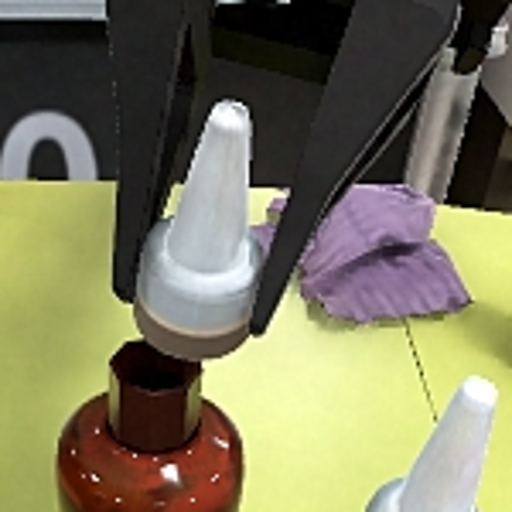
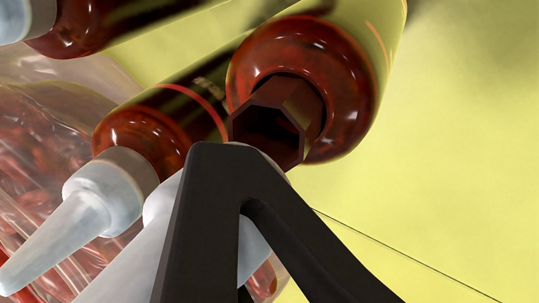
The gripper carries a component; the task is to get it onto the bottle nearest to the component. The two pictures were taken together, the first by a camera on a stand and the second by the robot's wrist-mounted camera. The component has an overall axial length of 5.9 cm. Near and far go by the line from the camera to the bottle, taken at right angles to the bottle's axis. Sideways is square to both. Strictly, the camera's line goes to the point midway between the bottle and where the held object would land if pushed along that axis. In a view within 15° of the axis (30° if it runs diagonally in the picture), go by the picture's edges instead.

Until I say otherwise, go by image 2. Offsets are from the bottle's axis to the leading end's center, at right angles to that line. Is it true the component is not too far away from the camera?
No
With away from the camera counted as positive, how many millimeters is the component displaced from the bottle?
7.1 mm
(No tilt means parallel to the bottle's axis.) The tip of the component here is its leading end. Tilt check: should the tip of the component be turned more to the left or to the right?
left
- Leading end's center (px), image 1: [193, 315]
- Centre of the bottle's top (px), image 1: [156, 365]
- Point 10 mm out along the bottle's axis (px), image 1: [158, 332]
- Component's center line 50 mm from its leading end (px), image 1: [224, 143]
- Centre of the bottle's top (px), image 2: [264, 139]
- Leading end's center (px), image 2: [246, 193]
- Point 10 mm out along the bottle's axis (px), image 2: [250, 157]
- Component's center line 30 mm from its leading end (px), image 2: [158, 272]
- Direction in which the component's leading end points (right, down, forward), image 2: [0.51, -0.41, 0.76]
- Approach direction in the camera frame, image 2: [0.34, -0.47, 0.81]
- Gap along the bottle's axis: 12.9 mm
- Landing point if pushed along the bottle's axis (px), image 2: [265, 166]
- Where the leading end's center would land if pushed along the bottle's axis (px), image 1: [189, 358]
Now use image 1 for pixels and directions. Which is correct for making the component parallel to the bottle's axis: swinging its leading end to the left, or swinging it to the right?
Right
